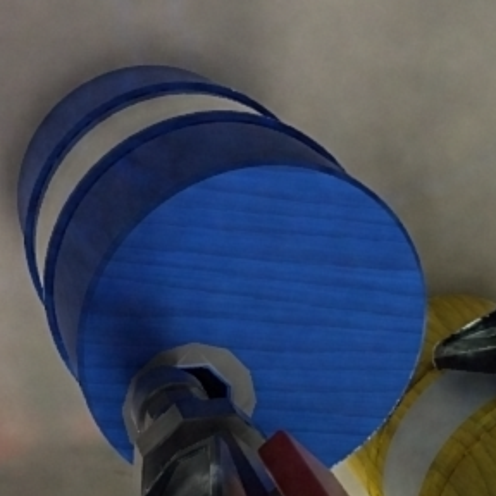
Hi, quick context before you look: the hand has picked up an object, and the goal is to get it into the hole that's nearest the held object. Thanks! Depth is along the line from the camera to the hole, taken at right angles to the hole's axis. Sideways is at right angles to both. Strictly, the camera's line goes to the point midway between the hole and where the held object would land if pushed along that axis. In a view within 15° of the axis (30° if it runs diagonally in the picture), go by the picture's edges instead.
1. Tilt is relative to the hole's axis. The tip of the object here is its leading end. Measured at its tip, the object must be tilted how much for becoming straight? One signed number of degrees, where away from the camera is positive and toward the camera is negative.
+6°
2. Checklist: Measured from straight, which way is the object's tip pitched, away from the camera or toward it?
The tip is pitched 6° toward the camera.
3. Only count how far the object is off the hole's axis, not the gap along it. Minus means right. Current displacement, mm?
2.9 mm
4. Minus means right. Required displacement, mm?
-2.9 mm
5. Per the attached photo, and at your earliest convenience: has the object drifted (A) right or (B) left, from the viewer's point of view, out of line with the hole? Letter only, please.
B
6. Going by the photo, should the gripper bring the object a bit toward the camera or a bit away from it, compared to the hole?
A bit away from the camera, 6.3 mm.
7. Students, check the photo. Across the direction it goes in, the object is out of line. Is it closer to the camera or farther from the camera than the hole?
Closer
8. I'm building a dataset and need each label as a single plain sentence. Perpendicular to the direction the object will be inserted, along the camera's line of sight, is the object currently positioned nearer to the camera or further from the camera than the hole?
It is positioned nearer to the camera.
